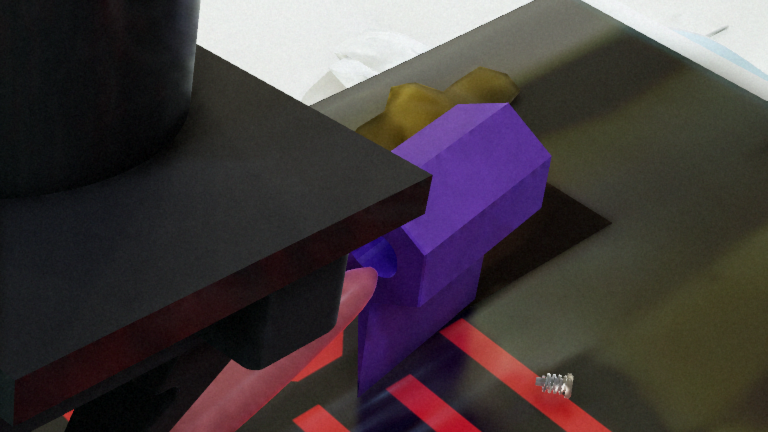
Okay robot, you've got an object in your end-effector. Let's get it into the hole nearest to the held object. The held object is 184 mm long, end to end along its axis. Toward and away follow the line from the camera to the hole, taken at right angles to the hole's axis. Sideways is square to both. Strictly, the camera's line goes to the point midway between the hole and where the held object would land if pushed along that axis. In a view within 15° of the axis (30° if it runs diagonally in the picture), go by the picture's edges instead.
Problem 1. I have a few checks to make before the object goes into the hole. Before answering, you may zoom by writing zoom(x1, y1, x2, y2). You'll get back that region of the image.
zoom(300, 210, 450, 360)
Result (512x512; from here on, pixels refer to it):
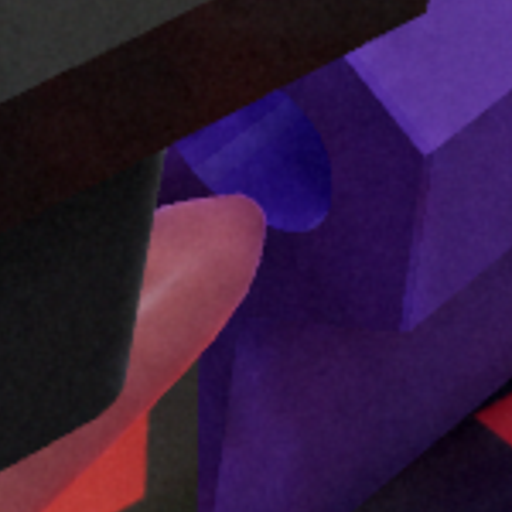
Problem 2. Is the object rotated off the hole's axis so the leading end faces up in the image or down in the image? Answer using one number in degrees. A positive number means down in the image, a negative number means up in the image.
-2.5
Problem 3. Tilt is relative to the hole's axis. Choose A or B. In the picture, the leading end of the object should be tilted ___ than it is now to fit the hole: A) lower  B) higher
A
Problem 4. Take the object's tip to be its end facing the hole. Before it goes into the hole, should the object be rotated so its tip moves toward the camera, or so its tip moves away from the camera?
It should be rotated so its tip moves away from the camera.
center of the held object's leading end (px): [249, 211]
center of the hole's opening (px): [248, 143]
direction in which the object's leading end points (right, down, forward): [0.65, -0.54, 0.54]
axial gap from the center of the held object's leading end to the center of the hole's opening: 2.5 mm
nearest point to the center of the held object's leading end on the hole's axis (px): [220, 164]
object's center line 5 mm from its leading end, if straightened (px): [193, 255]
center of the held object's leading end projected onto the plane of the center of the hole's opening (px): [277, 190]
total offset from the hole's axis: 3.3 mm
